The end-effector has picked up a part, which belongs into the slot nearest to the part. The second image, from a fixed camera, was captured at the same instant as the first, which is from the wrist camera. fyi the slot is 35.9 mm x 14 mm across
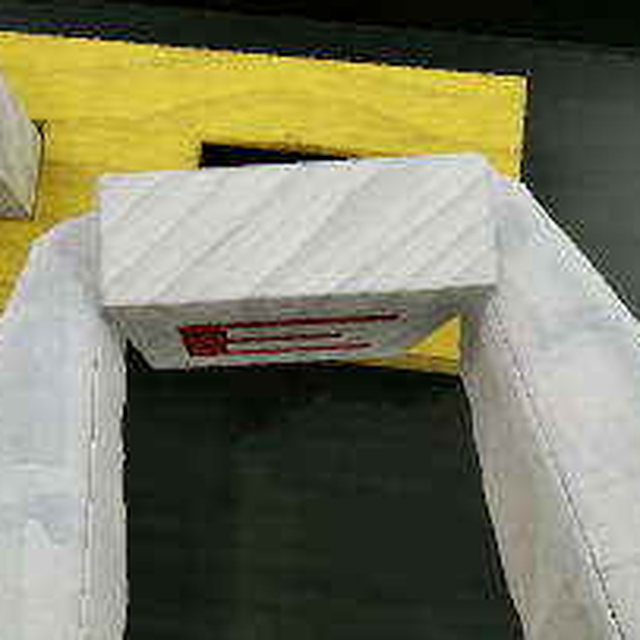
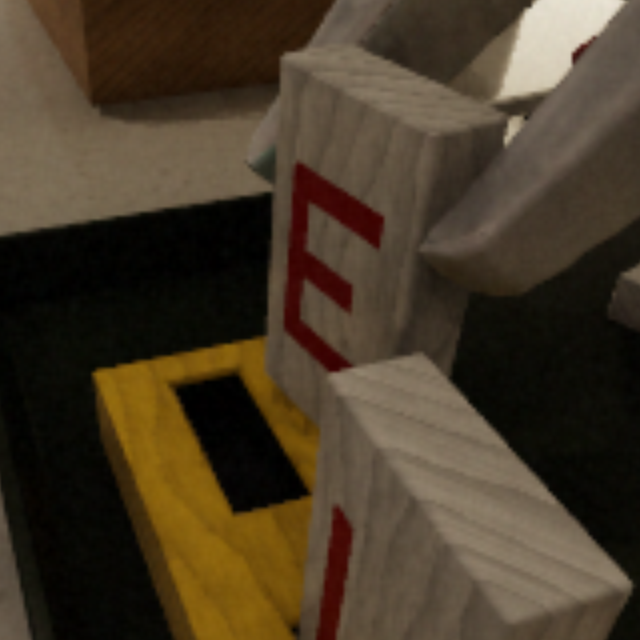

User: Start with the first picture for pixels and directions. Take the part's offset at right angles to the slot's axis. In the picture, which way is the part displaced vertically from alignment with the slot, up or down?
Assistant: Down
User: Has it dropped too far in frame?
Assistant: Yes
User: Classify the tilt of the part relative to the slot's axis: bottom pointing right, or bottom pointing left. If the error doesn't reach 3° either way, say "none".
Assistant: none
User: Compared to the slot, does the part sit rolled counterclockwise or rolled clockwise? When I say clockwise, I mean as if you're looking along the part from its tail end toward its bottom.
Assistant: counterclockwise
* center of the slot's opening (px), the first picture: (324, 199)
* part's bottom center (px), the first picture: (275, 317)
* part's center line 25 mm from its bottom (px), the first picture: (282, 287)
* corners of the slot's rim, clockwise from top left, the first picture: (198, 136), (462, 161), (453, 263), (187, 236)
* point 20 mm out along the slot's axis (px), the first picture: (334, 158)
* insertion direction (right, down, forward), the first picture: [0.06, 0.16, 0.98]
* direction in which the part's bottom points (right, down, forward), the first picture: [0.05, 0.15, 0.99]
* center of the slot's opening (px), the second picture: (236, 432)
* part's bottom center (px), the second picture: (342, 415)
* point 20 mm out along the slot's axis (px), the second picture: (238, 338)
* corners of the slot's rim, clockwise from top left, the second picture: (168, 381), (239, 366), (317, 493), (233, 514)
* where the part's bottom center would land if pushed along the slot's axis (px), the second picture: (340, 428)
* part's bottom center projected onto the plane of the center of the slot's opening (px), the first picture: (275, 321)
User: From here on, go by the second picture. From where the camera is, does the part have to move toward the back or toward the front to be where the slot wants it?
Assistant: front
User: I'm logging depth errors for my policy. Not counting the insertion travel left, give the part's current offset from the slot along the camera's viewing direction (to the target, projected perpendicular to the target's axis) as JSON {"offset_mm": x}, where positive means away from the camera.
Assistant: {"offset_mm": 3.1}
